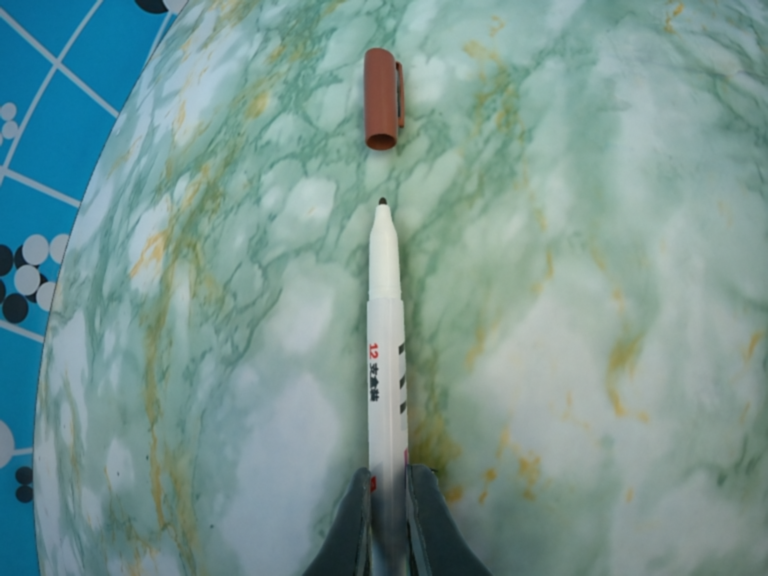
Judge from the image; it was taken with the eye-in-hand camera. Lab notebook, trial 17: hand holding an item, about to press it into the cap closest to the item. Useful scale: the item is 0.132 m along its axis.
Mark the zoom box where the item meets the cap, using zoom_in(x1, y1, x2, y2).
zoom_in(280, 120, 490, 330)
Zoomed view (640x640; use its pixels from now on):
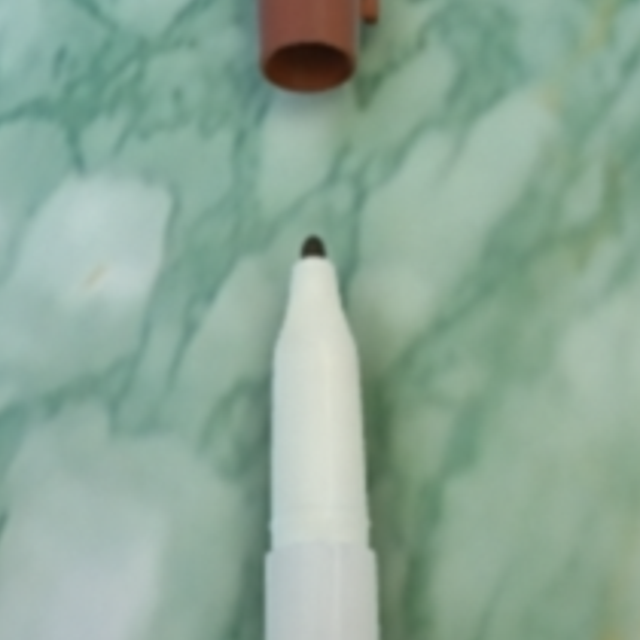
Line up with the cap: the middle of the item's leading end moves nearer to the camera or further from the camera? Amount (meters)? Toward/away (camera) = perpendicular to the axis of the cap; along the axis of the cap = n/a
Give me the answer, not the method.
further, 0.0004 m
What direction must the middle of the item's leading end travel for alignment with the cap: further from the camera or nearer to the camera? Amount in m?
further, 0.0004 m
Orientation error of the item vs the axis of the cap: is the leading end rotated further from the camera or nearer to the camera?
further
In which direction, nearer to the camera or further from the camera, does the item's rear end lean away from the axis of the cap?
nearer
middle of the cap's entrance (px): (308, 67)
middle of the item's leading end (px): (312, 236)
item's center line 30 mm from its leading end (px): (319, 526)
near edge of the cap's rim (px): (307, 42)
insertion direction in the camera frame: [-0.02, -0.97, 0.23]
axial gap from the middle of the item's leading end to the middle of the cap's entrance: 0.0208 m
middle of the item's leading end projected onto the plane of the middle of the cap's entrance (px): (309, 65)
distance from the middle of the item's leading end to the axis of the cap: 0.0004 m
